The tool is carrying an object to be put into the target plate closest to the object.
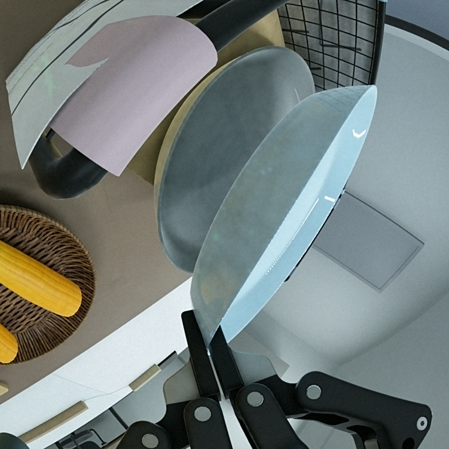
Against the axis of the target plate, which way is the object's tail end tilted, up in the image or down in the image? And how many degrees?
1° down
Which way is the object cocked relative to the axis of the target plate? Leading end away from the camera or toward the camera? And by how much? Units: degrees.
1° toward
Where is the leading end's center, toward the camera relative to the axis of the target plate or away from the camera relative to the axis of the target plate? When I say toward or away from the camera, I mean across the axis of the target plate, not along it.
Toward
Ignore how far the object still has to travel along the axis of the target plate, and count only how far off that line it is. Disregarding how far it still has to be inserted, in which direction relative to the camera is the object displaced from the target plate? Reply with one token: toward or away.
toward
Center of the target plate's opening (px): [262, 173]
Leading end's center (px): [280, 213]
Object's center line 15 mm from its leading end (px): [300, 226]
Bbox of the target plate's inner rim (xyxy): [161, 49, 314, 271]
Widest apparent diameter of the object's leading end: 256 px
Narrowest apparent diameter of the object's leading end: 76 px
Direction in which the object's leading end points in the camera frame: [-0.74, -0.53, 0.40]
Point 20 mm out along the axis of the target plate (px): [284, 185]
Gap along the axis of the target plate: 31.7 mm
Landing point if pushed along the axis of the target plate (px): [242, 191]
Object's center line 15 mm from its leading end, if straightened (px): [300, 225]
